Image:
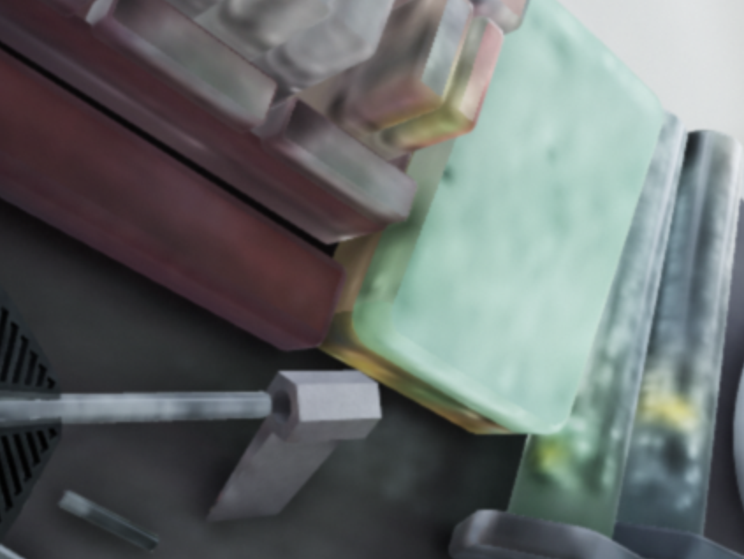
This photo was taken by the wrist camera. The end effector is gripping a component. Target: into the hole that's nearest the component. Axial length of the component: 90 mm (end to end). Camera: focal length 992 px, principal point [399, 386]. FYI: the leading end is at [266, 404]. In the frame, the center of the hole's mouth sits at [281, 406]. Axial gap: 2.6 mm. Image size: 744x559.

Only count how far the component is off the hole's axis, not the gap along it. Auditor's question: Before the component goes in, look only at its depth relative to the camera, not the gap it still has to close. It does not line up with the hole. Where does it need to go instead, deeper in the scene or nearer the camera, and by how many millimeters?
Nearer the camera, 3.1 mm
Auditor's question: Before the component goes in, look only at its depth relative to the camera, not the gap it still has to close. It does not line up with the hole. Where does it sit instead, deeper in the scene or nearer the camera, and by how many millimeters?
Deeper in the scene, 3.1 mm
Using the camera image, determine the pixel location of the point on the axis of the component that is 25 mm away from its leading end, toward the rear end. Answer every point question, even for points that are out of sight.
[175, 406]
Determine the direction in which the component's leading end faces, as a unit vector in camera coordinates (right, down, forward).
[0.77, -0.01, 0.64]
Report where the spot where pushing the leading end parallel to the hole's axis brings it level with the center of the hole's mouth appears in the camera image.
[274, 404]
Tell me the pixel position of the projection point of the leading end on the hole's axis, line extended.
[272, 407]
